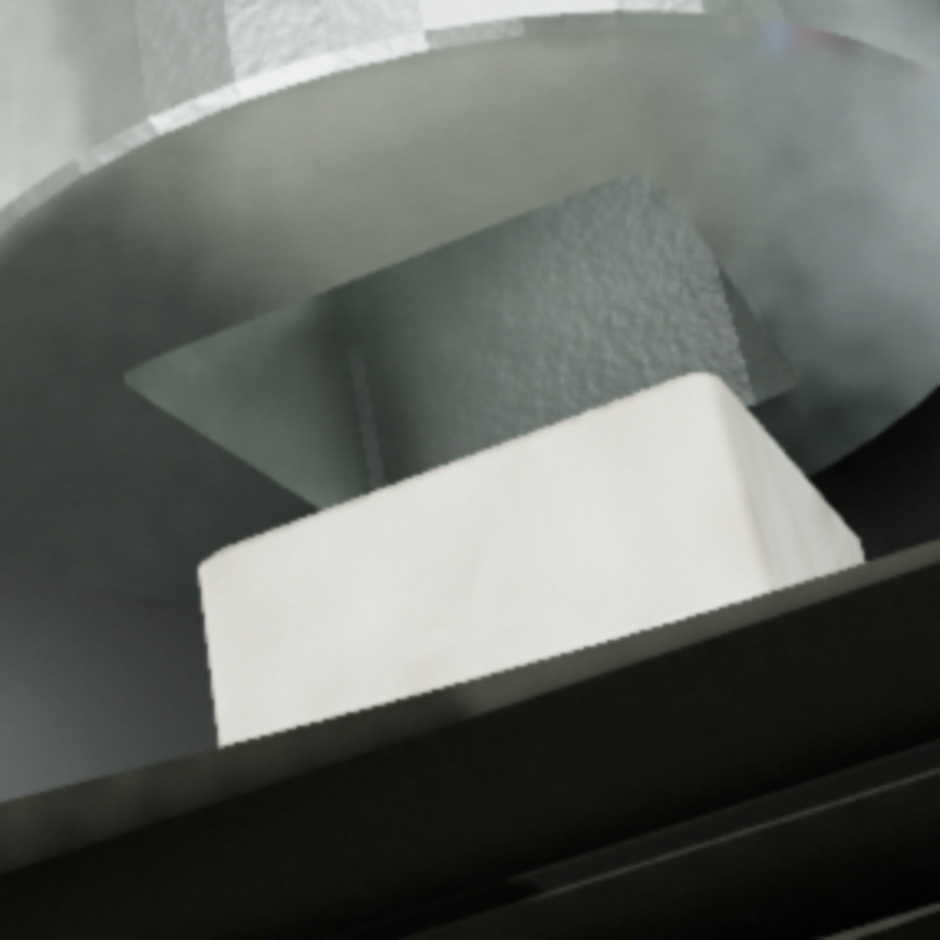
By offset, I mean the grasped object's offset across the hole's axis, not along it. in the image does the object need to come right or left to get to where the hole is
left

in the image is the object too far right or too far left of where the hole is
too far right

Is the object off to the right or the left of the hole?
It's off to the right.

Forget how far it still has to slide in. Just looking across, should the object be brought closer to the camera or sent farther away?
farther away

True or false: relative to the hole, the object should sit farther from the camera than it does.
True

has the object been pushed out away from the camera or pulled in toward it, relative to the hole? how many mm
pulled in toward the camera, 2.3 mm
